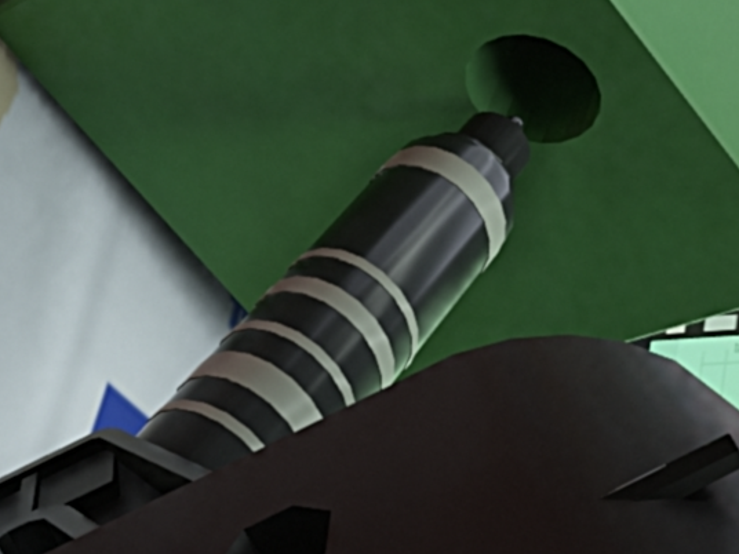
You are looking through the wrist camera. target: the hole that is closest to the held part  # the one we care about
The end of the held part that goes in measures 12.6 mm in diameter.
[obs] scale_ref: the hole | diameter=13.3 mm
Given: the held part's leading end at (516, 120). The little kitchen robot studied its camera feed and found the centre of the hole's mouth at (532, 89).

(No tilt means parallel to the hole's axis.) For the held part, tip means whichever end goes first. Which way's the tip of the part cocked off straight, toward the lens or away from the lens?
Away

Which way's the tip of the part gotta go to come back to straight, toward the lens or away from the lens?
Toward

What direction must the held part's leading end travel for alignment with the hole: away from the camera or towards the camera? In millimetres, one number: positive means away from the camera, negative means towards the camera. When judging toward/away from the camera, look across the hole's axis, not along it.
-2.6

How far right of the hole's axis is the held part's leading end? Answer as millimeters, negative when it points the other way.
-0.4

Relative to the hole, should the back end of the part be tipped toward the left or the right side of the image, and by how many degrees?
Toward the right side, 12.7 degrees
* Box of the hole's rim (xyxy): [465, 34, 600, 143]
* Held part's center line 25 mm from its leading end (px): (387, 270)
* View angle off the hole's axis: 42.4°
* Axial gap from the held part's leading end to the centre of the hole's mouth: 1.9 mm
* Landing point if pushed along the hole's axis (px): (521, 107)
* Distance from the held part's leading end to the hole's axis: 2.7 mm
